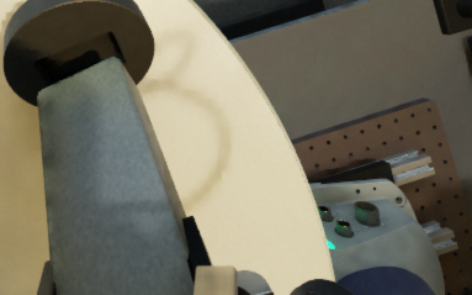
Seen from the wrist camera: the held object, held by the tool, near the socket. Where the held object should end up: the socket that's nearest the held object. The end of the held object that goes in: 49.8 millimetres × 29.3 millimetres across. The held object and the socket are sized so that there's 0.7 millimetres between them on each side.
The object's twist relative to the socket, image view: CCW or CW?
CCW
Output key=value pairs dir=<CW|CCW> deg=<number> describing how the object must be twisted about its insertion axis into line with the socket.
dir=CW deg=5.3
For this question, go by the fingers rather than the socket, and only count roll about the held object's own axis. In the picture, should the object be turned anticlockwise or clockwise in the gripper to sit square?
clockwise
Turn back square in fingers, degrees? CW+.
+6.1°
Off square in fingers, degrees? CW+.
-6.1°
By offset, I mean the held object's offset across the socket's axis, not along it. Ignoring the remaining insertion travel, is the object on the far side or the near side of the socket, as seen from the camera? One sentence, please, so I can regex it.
It is on the near side.
